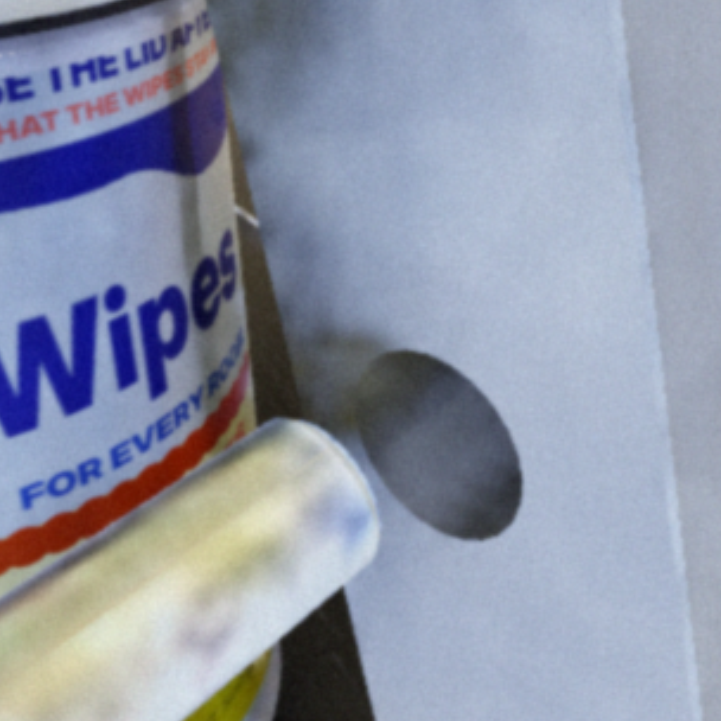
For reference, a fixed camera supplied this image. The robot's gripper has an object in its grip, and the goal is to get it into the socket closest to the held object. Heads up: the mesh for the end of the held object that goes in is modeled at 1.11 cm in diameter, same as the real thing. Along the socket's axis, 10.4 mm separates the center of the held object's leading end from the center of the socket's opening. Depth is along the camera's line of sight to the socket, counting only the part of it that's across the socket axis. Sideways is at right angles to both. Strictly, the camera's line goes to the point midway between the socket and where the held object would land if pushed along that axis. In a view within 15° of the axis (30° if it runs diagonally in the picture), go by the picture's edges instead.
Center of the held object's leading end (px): [329, 482]
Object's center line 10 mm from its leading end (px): [195, 583]
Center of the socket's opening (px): [434, 446]
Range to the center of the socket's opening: 7.9 cm
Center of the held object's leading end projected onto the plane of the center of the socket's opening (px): [432, 404]
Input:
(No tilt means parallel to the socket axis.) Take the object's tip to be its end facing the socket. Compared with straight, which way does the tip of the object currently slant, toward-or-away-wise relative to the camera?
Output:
Toward the camera
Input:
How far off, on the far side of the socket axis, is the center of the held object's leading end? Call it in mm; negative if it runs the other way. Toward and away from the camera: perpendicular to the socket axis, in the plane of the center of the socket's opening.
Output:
-2.8
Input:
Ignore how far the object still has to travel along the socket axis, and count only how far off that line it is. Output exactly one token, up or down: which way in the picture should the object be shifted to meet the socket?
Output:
down
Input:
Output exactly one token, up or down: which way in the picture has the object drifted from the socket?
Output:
up
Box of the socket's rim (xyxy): [355, 349, 523, 540]
